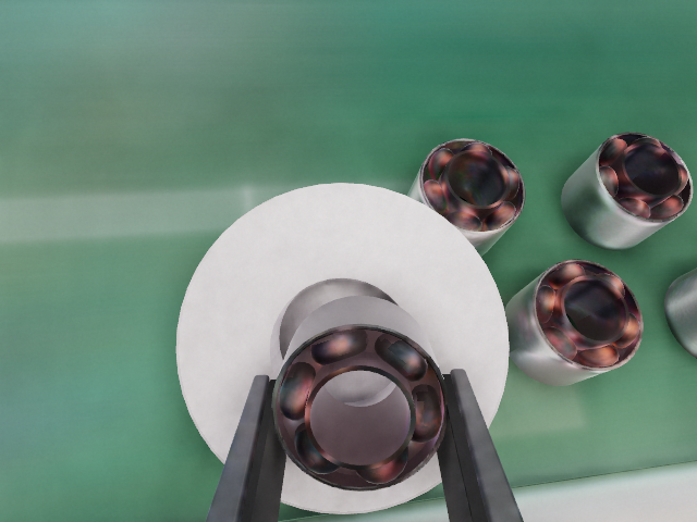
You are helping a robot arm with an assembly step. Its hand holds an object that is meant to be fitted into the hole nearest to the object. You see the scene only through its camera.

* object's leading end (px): [359, 366]
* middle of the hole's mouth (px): [341, 350]
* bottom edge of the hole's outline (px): [341, 421]
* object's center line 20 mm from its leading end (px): [360, 391]

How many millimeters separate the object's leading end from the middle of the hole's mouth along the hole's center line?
Can't tell exactly from nearly end-on: about 0 to 20 mm. A side view would help.
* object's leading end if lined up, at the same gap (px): [341, 353]
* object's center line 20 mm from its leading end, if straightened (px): [360, 381]

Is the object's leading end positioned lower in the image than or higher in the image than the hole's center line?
lower

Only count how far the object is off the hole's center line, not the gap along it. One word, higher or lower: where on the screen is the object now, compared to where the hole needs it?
lower

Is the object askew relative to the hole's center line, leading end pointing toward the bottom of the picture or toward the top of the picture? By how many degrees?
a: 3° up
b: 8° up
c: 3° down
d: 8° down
b
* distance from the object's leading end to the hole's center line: 7.0 mm
